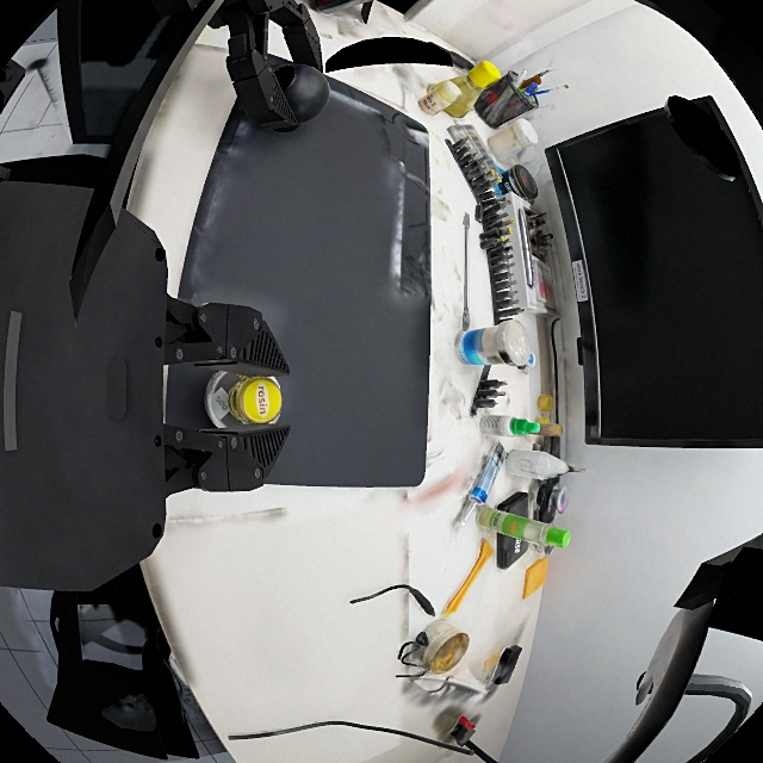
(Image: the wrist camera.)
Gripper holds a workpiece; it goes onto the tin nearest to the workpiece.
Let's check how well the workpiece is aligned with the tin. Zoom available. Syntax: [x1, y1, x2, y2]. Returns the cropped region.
[200, 330, 320, 450]
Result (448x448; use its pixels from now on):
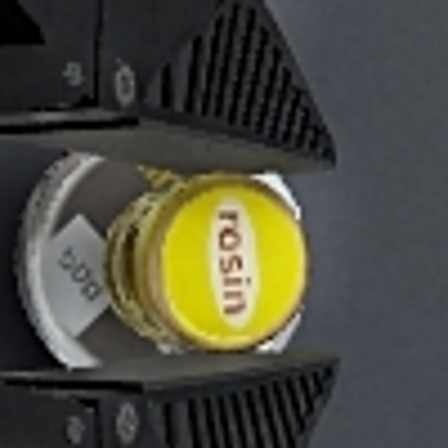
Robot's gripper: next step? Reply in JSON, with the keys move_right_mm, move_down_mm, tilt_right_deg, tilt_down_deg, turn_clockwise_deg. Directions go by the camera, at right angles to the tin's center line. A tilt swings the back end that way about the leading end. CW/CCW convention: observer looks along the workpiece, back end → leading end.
{"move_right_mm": 0.2, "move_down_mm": 0.7, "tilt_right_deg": -6, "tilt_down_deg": 1, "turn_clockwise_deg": 0}
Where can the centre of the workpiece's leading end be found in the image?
(216, 263)
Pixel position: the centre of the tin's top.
(188, 266)
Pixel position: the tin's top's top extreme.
(189, 193)
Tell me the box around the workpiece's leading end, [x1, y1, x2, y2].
[133, 175, 295, 351]
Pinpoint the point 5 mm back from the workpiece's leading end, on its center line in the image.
(226, 262)
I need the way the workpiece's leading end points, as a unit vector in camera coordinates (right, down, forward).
[-0.65, 0.06, 0.75]
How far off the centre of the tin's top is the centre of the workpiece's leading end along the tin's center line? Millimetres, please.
Unclear when looking along the axis: about 17 to 43 mm. A side view would settle it.
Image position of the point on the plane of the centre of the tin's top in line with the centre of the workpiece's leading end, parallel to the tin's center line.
(187, 262)
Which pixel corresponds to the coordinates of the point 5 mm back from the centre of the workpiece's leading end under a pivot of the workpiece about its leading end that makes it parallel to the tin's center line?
(223, 263)
